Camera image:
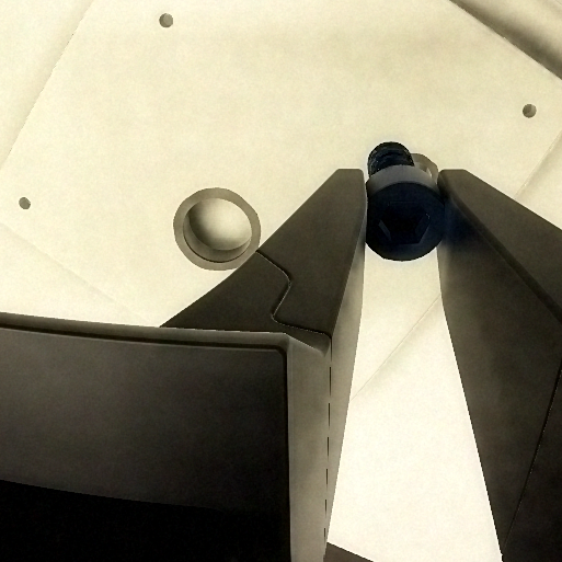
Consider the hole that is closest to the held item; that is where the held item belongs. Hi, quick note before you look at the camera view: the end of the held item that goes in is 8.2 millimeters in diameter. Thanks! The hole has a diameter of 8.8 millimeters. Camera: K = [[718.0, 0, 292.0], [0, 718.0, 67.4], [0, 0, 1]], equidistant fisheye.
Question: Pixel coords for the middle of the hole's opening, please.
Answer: [413, 179]

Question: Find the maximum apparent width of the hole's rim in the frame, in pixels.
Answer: 37

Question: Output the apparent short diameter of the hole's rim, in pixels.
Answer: 35

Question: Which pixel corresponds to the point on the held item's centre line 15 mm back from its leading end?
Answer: [396, 191]

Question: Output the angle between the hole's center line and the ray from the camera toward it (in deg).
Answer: 19

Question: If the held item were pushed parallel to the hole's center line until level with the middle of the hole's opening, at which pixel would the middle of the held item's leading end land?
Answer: [378, 116]

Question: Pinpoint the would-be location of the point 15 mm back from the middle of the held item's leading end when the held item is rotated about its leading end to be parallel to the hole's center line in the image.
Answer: [395, 188]

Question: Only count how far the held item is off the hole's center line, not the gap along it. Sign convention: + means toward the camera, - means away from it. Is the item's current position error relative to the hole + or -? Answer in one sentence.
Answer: The error is +.

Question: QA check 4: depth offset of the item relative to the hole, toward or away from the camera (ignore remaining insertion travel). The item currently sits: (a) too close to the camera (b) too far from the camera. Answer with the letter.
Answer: a
